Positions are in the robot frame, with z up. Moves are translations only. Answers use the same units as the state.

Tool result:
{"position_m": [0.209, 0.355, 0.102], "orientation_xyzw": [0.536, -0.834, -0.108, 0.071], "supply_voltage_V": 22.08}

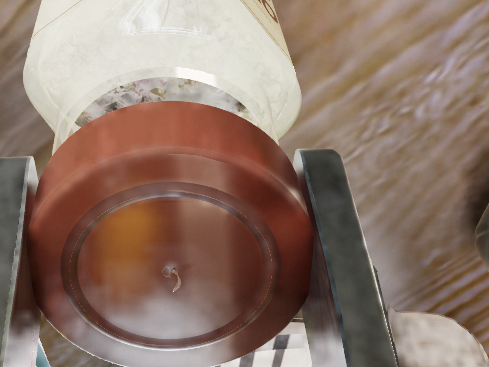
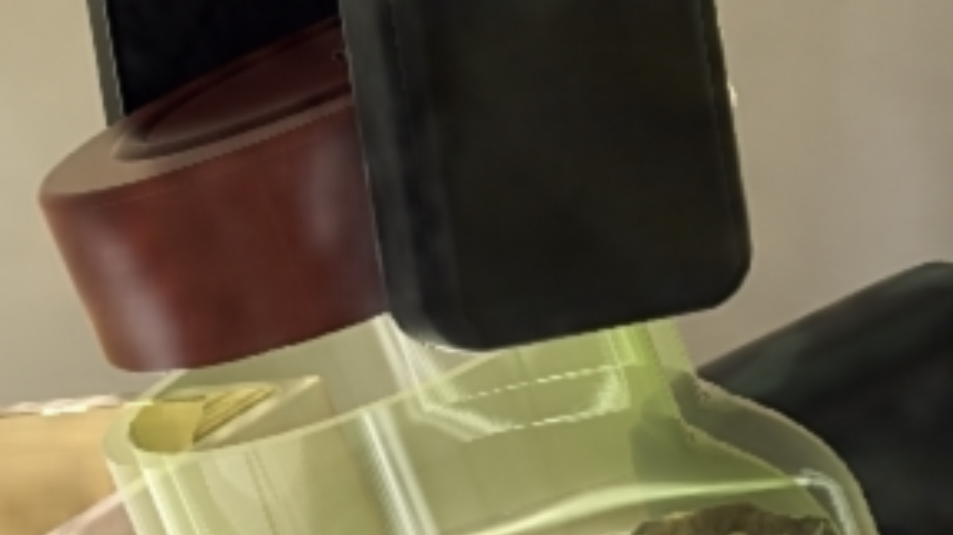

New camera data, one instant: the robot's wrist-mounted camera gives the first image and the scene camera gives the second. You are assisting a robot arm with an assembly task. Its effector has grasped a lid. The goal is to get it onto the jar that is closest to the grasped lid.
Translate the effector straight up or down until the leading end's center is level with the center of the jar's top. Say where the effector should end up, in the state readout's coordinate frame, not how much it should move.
[0.209, 0.355, 0.097]
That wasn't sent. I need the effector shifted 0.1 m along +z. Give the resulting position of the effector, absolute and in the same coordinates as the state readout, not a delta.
[0.209, 0.355, 0.202]
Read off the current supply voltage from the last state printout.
22.08 V
